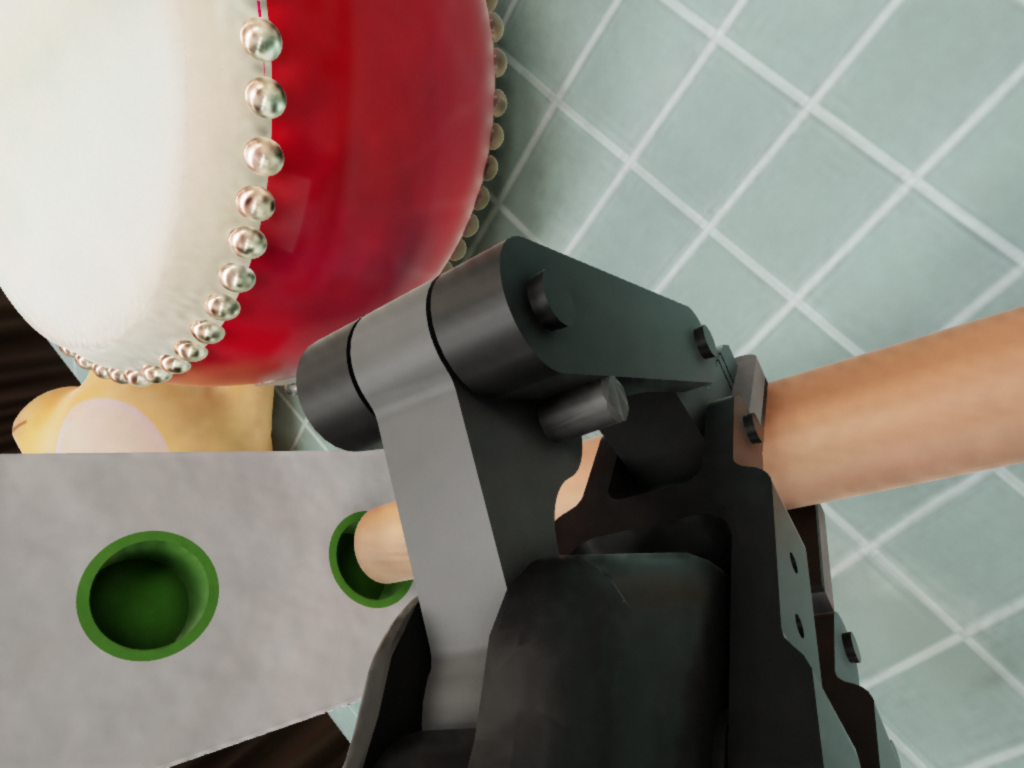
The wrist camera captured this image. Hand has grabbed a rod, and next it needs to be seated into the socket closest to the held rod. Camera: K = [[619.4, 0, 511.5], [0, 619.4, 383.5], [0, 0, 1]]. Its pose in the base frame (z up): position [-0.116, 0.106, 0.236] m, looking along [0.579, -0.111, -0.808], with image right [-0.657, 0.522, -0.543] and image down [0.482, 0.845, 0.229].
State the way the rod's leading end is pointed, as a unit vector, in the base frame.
[0.97, -0.21, 0.09]

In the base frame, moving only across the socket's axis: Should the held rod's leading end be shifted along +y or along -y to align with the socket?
+y

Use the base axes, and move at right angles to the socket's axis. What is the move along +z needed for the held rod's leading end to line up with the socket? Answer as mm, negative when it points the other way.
+1

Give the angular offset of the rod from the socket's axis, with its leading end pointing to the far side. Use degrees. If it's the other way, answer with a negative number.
-5

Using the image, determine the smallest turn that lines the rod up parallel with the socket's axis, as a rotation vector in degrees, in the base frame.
[0, 5, 12]

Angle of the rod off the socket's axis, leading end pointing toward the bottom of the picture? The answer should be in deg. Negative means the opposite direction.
-12

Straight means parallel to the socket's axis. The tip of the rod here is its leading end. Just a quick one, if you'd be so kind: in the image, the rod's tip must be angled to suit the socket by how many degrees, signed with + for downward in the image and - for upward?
+12°

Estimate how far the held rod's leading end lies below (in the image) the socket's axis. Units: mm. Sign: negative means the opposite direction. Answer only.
-2

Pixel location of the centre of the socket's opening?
(374, 557)

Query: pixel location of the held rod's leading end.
(379, 545)

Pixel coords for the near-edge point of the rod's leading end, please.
(354, 561)

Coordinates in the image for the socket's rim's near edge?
(342, 577)

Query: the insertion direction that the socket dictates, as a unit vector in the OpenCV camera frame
[-0.66, 0.48, 0.58]

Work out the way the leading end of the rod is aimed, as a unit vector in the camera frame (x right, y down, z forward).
[-0.80, 0.31, 0.51]

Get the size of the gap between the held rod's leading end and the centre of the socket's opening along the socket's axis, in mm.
4 mm

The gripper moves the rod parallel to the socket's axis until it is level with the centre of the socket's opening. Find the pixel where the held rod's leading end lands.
(372, 549)

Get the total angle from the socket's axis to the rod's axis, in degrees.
13°
